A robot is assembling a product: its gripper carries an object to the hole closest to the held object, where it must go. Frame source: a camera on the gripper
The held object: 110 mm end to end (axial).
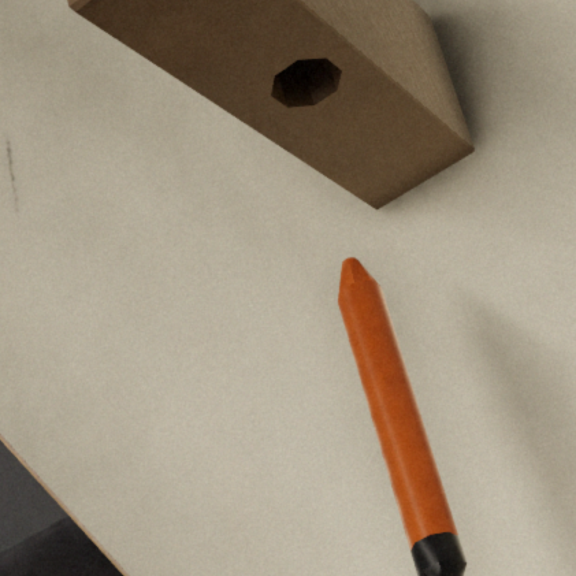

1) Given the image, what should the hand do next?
Tilt the object's back end 8° away from the camera, pivoting on its leading end. Shift the object 1.7 mm right and 6.5 mm towards the camera. Then slide it straight in.
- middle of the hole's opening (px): [306, 83]
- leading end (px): [350, 263]
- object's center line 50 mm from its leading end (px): [437, 553]
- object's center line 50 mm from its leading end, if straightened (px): [443, 567]
